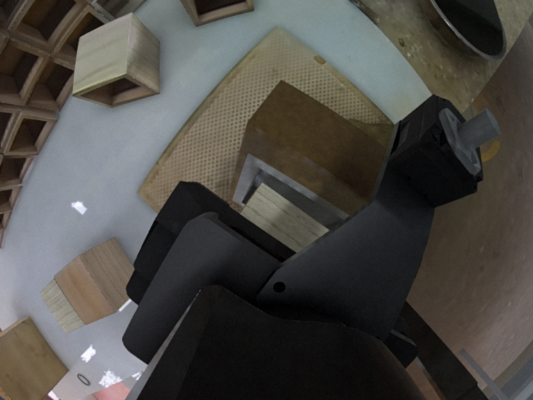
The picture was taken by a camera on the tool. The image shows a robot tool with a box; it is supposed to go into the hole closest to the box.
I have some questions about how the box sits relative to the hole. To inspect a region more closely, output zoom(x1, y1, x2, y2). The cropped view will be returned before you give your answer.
zoom(190, 100, 430, 340)
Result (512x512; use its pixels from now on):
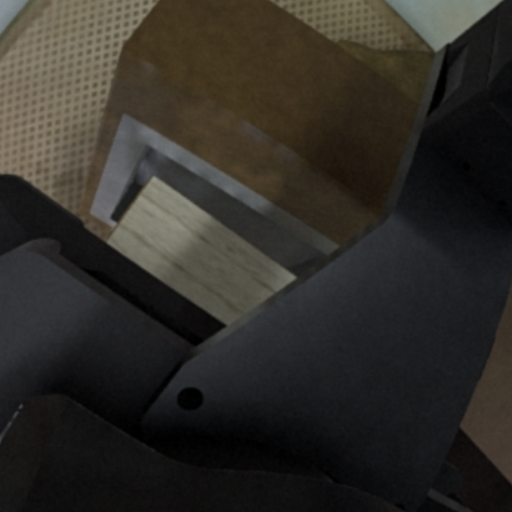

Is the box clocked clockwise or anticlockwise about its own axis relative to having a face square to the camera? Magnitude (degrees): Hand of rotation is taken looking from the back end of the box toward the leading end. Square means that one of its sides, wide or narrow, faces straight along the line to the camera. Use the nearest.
Clockwise, 12.5 deg

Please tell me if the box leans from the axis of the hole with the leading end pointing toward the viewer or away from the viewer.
Away

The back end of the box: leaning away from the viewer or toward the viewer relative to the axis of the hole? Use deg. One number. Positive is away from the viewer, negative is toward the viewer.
-4.9

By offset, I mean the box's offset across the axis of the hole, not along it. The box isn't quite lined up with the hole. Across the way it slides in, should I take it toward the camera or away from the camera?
toward

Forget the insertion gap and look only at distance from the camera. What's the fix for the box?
Move it toward the camera.

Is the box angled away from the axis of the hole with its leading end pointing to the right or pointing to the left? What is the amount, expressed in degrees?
Right, 3.5 deg

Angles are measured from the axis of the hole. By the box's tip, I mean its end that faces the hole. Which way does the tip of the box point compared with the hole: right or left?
Right

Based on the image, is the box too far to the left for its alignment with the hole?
No

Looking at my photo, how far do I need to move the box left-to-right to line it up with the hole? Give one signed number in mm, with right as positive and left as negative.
-4 mm

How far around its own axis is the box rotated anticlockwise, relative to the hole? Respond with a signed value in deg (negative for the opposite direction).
-0.7

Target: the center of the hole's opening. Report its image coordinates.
(219,246)

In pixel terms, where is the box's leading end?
(214,278)

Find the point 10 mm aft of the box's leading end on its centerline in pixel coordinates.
(201,299)

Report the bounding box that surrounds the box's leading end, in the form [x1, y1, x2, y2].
[106, 172, 359, 344]

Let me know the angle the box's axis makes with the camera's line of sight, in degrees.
68.6 deg

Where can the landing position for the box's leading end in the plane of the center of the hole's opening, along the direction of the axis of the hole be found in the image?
(226,253)

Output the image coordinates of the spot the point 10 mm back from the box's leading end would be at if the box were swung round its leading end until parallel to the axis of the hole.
(202,301)

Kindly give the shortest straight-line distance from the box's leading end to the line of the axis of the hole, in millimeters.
5 mm
